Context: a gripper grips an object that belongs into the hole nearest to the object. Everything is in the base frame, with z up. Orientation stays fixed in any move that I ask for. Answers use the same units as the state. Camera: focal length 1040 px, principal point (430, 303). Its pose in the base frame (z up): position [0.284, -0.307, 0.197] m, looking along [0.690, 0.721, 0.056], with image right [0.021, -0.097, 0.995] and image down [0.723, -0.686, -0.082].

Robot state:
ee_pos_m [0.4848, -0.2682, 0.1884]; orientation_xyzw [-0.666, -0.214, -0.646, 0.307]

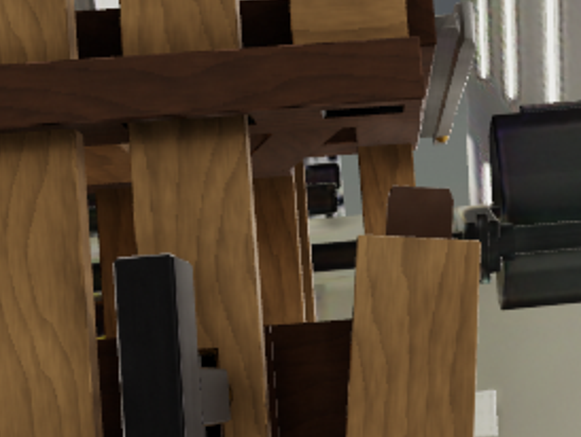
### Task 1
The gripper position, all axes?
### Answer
[0.4848, -0.2682, 0.1884]
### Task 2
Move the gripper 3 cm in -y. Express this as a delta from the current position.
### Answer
[0.0000, -0.0300, 0.0000]
